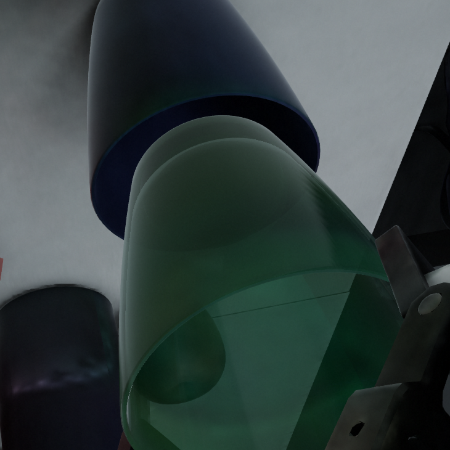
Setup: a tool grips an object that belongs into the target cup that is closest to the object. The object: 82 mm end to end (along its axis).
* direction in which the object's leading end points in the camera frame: [-0.30, -0.68, 0.67]
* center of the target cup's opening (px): [209, 179]
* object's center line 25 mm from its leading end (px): [232, 235]
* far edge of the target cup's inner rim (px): [228, 238]
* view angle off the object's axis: 39 degrees
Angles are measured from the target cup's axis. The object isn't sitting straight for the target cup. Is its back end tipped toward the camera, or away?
Toward
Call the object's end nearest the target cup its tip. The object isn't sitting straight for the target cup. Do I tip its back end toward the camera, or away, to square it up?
Away
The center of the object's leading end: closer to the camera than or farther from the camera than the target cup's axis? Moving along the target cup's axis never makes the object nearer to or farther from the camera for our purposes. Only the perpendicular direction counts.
closer
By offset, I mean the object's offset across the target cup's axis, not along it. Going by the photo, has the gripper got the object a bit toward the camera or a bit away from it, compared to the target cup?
A bit toward the camera, 12.2 mm.
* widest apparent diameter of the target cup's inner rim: 227 px
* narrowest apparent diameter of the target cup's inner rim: 142 px
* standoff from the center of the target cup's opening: 11.6 mm
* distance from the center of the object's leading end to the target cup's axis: 12.2 mm
